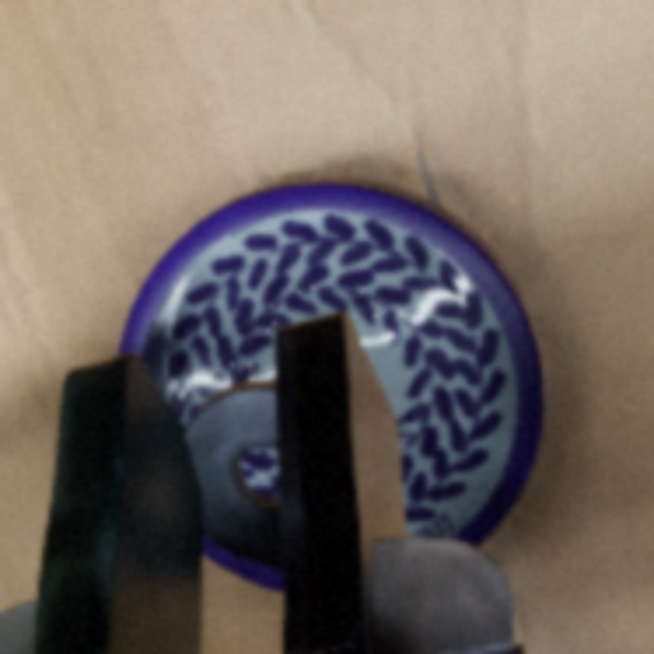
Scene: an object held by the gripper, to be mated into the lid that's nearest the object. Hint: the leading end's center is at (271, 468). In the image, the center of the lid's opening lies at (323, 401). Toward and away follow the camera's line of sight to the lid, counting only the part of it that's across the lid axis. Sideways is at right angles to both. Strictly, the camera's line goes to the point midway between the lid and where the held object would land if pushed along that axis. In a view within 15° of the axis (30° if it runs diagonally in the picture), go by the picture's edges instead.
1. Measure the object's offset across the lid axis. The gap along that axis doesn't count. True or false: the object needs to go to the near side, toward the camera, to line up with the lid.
False

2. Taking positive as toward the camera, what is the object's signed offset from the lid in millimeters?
+9.1 mm

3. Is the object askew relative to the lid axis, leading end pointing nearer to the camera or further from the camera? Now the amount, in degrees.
4° nearer
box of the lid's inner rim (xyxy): [140, 210, 517, 579]
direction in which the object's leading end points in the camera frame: [0.20, -0.33, 0.92]
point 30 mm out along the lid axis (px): (293, 459)
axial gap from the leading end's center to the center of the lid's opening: 61.3 mm
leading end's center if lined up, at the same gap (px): (249, 542)
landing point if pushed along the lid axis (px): (340, 344)
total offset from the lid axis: 9.2 mm
